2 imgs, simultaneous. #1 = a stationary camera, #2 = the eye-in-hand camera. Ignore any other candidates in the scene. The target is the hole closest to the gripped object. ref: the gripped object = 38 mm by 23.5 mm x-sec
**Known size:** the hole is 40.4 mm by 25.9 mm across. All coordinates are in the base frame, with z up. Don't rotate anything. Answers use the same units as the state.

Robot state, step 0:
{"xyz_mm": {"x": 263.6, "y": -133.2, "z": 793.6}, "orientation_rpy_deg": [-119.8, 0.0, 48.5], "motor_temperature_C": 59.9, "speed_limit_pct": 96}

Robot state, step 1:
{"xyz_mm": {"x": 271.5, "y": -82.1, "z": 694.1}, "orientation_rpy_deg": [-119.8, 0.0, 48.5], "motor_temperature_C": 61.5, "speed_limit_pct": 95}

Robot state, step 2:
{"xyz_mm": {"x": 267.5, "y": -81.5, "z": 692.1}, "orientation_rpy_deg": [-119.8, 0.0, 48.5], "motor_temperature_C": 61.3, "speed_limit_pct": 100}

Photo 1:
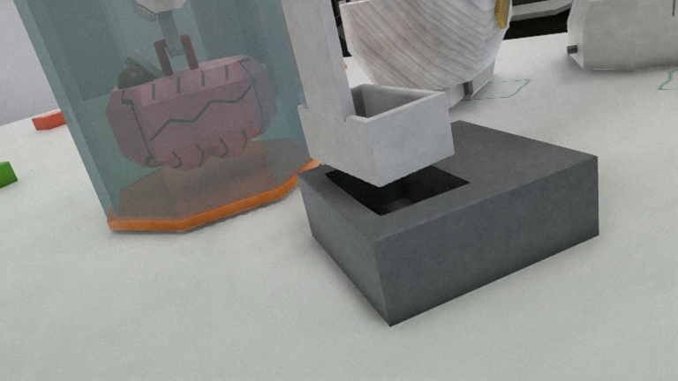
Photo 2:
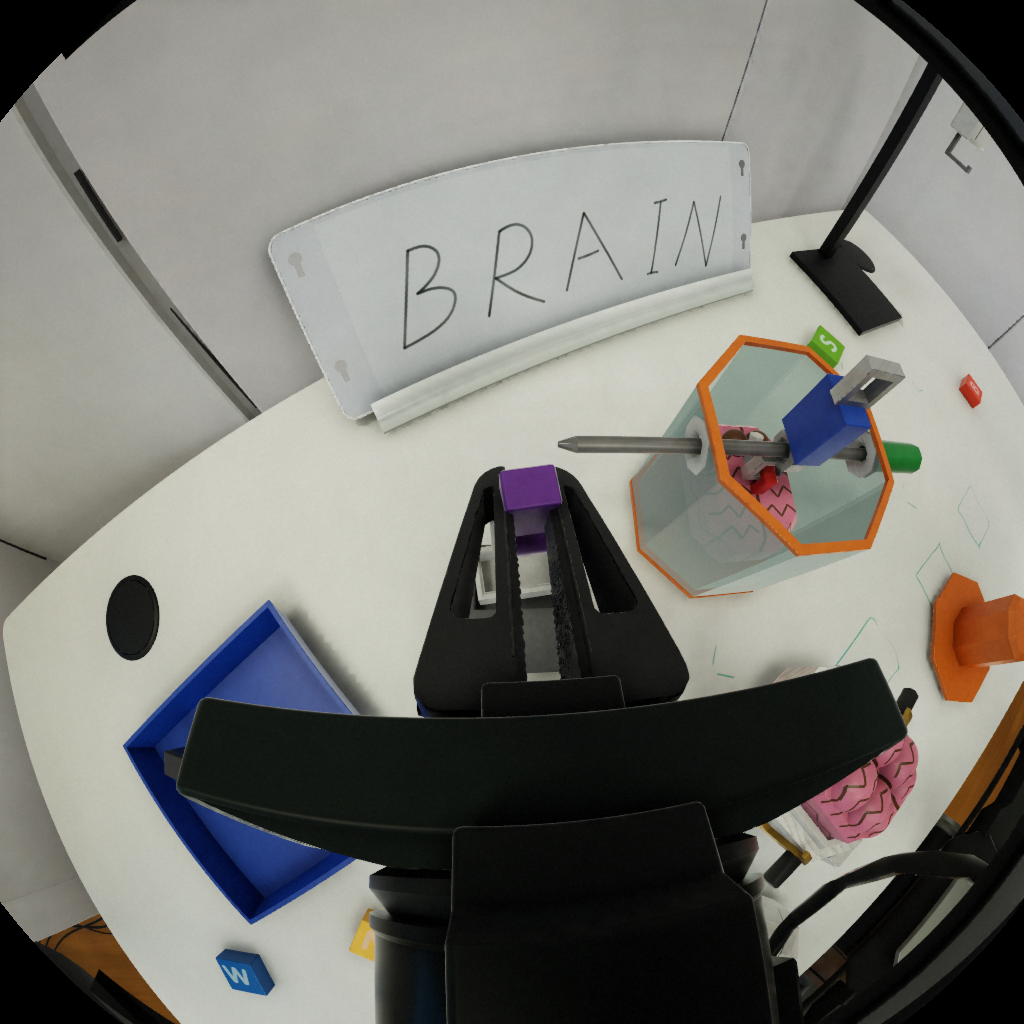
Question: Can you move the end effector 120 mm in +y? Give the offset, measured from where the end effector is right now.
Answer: {"x": 0.0, "y": 120.0, "z": 0.0}

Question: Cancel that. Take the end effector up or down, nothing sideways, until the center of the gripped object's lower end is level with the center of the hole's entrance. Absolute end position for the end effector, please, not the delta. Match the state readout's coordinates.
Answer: {"x": 267.5, "y": -81.5, "z": 685.1}

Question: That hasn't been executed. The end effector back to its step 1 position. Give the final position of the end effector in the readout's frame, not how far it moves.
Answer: {"x": 271.5, "y": -82.1, "z": 694.1}
